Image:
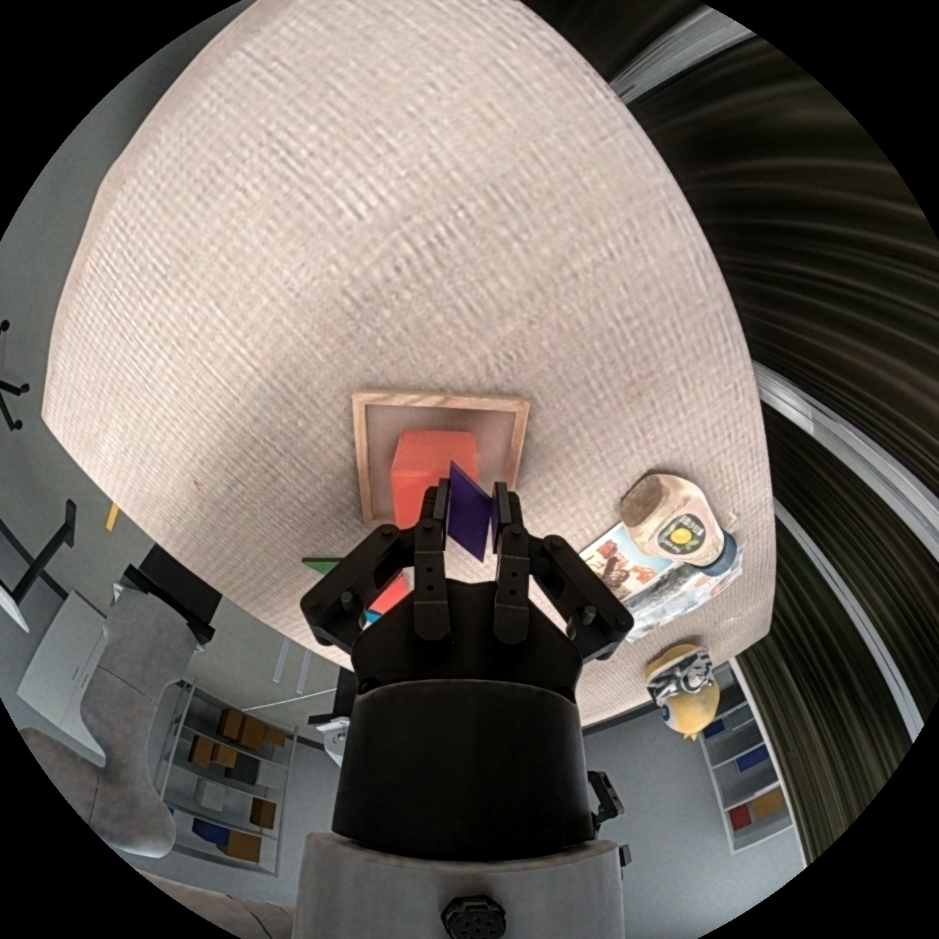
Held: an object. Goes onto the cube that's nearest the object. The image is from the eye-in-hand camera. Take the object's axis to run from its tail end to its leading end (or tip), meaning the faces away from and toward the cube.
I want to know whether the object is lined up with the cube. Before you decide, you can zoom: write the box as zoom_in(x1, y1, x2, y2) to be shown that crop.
zoom_in(360, 360, 600, 600)
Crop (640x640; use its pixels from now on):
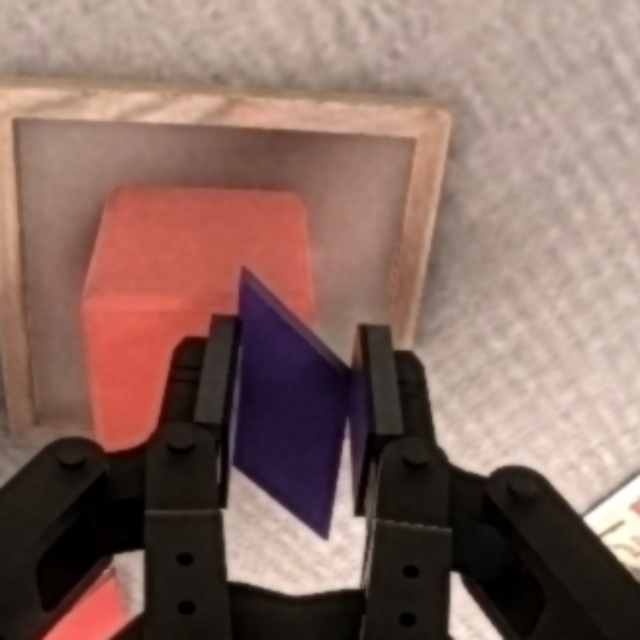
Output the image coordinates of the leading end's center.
(289, 409)
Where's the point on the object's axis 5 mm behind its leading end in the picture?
(288, 424)
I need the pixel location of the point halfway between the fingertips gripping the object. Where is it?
(297, 373)
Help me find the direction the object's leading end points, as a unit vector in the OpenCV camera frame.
[0.01, -0.55, 0.83]
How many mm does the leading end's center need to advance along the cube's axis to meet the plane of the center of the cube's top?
10.8 mm
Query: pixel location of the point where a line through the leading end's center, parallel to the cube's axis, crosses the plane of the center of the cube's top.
(287, 380)
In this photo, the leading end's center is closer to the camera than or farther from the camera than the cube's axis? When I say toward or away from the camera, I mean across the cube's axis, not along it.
Closer
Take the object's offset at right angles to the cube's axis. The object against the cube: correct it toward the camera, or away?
away
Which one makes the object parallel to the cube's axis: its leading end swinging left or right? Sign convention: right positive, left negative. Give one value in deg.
-3
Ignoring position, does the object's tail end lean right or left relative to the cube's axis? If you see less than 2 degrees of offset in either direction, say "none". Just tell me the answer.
Left
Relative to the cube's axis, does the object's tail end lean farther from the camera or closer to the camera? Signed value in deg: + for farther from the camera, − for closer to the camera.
0
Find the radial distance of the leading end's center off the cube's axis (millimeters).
21.5 mm
